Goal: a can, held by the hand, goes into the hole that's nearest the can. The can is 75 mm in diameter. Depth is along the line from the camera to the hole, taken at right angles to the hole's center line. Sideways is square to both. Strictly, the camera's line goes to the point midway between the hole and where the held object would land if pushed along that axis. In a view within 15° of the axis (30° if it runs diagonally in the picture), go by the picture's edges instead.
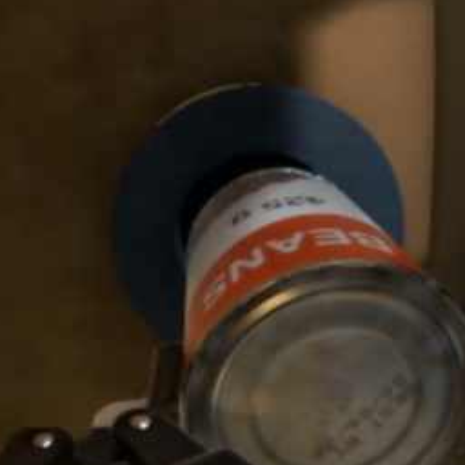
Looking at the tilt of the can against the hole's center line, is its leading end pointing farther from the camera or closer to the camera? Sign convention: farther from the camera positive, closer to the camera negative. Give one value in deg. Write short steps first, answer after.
If it were straight, the can would be seen about 19° from end-on
It's seen about 20° from end-on
Its tail end leans 20 - 19 = 1° farther from the camera, so its leading end points closer to the camera
=> -1
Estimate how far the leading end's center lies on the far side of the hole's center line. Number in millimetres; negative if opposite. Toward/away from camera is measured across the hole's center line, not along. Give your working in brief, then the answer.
Leading end at (280, 260), hole at (261, 236)
Gap along the axis ≈ 27.7 mm
Pushed straight in, it lands at (271, 242)
Its miss has a component of 8.9 px farther from the camera
Scale that way ≈ 2.16 px/mm
Offset = 8.9 / 2.16 = 4.1 mm
=> 4.1
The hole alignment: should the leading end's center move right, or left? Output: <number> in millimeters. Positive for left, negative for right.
3.5
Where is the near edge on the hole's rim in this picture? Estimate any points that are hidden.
(227, 158)
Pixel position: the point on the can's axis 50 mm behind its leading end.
(299, 309)
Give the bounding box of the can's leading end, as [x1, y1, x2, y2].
[186, 168, 370, 343]
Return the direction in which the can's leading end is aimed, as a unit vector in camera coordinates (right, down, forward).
[-0.03, -0.35, 0.94]
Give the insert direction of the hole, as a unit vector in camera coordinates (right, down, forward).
[-0.03, -0.33, 0.95]
